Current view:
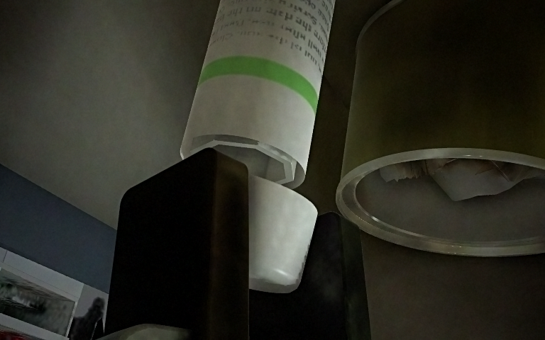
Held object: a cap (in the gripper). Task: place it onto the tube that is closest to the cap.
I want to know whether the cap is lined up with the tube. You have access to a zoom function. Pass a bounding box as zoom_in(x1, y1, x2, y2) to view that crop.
zoom_in(140, 70, 380, 310)
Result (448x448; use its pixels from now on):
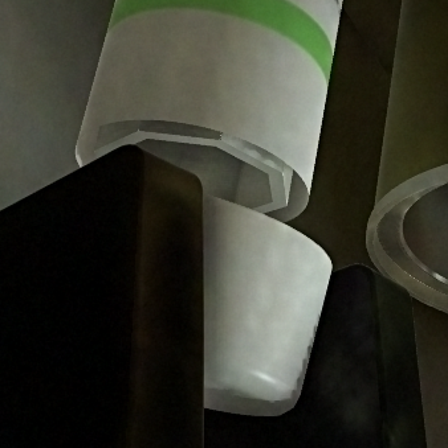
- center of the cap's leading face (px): (203, 232)
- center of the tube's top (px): (191, 179)
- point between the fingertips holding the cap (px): (198, 253)
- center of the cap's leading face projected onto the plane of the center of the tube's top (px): (217, 156)
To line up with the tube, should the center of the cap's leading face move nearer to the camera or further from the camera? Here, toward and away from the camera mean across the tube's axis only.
further
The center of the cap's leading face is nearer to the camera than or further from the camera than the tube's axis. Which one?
nearer
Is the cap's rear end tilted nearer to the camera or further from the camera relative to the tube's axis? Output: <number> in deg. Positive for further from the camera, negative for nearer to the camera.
7
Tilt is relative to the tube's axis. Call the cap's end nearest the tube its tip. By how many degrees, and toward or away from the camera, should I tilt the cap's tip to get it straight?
7 degrees, away from the camera.
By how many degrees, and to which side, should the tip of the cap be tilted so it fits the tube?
4° to the left
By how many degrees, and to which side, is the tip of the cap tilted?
4° to the right
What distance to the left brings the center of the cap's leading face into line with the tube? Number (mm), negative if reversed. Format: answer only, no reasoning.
2.0
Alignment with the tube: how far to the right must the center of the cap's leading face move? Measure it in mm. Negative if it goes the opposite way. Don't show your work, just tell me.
-2.0
